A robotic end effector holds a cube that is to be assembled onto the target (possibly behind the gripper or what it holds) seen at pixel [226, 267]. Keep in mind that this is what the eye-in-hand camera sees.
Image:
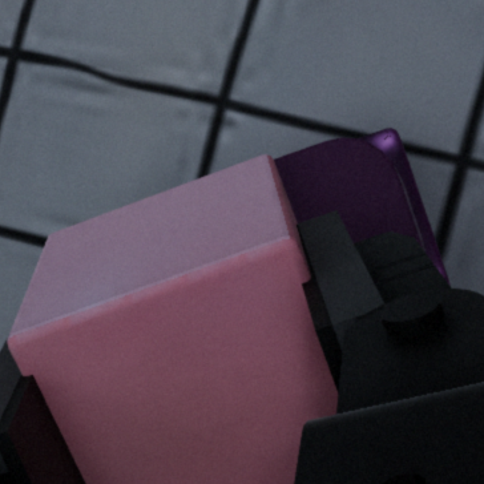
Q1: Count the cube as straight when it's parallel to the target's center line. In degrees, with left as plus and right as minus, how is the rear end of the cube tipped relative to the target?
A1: -13.9°

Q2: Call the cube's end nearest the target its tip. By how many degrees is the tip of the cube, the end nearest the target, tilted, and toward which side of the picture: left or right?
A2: 13.9° to the left

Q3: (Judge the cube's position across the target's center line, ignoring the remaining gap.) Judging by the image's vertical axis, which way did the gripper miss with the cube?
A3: Down

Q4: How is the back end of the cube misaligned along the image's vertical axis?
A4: Tilted down
